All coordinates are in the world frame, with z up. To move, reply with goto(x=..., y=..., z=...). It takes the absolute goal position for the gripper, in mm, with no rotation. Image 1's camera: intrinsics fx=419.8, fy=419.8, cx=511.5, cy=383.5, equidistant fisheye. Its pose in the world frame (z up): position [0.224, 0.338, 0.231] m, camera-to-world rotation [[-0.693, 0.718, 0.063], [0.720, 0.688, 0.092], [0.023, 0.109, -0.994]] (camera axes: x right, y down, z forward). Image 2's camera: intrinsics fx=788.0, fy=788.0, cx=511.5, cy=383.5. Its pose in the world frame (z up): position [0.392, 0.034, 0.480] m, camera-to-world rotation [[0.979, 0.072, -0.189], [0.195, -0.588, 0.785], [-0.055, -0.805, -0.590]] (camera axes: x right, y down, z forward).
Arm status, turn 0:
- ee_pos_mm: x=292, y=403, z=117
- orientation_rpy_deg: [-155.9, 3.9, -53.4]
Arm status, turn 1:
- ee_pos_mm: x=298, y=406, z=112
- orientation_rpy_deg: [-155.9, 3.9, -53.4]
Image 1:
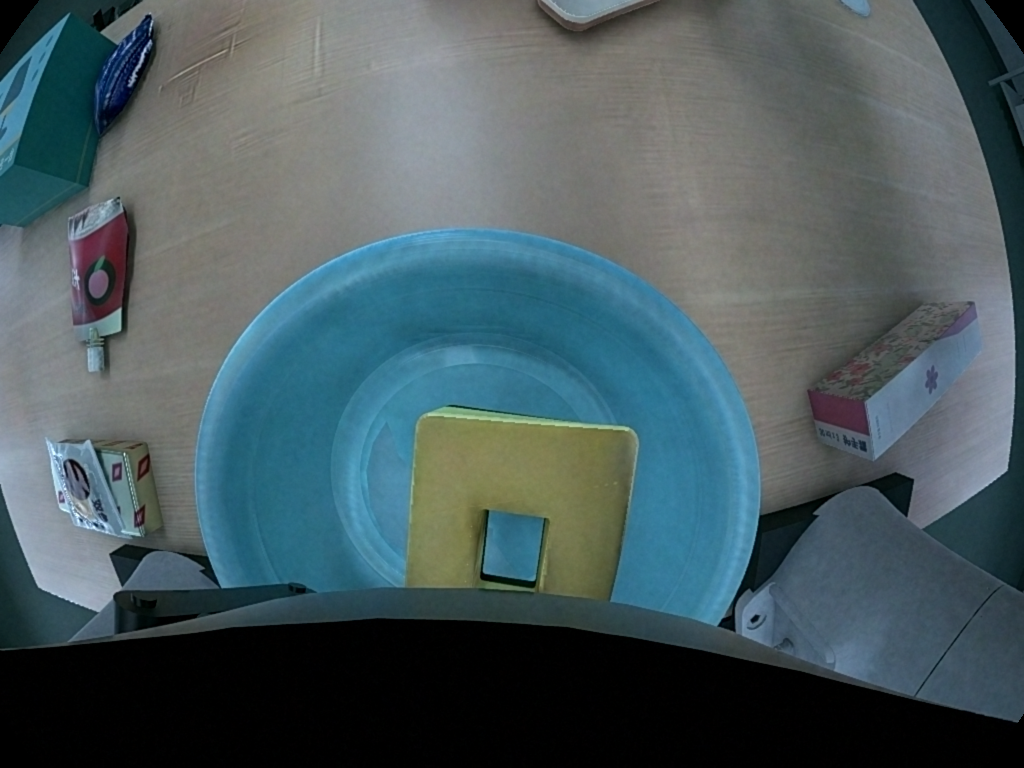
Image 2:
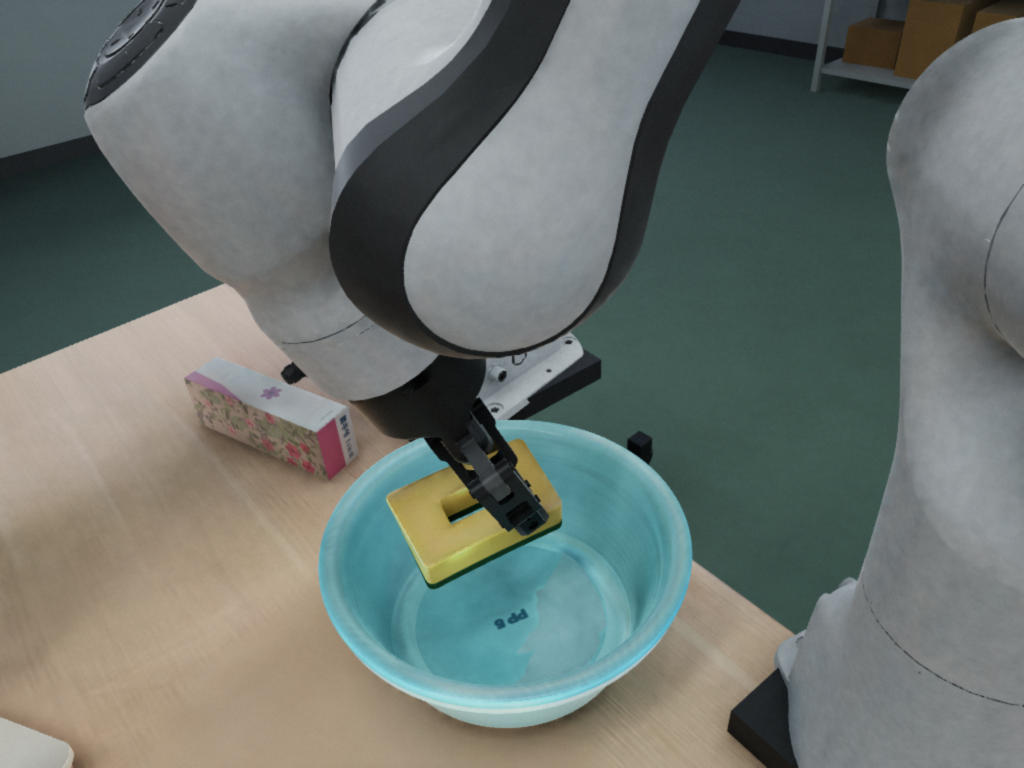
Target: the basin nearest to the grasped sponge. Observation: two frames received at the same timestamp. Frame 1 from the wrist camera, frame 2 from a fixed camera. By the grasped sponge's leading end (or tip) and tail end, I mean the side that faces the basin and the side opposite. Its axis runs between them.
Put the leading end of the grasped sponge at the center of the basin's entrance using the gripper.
goto(x=317, y=398, z=102)
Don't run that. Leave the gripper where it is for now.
goto(x=298, y=406, z=112)
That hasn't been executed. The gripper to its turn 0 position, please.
goto(x=292, y=403, z=117)
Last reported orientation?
[-155.9, 3.9, -53.4]
